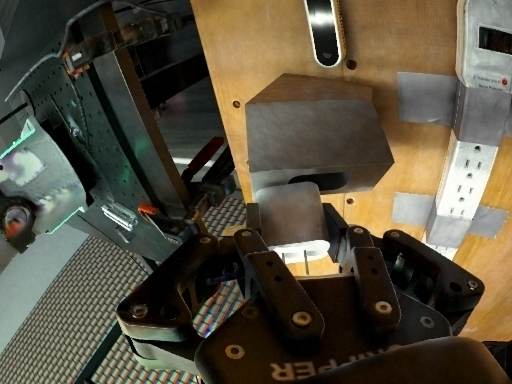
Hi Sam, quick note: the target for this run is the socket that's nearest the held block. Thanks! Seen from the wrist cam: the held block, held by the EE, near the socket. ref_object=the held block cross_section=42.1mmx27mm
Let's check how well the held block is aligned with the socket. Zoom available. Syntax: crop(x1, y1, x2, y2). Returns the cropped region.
crop(190, 80, 430, 320)
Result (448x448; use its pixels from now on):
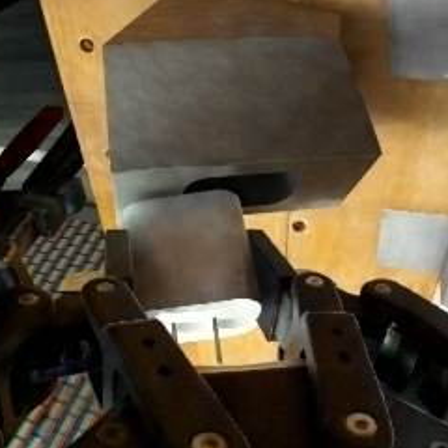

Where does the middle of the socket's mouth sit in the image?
(240, 192)

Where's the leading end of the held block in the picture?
(182, 218)

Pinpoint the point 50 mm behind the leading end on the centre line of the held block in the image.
(196, 349)

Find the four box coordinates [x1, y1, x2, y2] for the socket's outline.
[181, 172, 300, 210]

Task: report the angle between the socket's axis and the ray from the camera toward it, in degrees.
66°

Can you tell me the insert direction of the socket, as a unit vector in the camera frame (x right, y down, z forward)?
[-0.07, -0.91, 0.40]

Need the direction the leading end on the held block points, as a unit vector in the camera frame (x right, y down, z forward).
[-0.03, -0.78, 0.62]

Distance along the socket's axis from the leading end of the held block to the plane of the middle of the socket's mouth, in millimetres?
7.3 mm

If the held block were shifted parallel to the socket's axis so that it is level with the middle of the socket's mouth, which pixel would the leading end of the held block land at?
(179, 200)

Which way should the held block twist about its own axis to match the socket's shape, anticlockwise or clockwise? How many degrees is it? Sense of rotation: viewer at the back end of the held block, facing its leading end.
clockwise, 9°

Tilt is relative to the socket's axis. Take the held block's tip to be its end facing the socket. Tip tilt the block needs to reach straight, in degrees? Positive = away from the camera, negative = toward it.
-15°

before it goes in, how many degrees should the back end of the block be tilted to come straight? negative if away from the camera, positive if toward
-15°

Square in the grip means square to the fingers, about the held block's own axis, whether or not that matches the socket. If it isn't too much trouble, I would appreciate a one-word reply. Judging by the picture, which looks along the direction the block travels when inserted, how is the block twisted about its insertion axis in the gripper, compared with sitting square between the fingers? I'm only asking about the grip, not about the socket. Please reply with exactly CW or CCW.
CCW

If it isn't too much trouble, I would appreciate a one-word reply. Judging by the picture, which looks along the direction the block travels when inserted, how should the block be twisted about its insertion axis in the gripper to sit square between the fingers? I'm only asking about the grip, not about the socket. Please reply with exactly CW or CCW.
CW
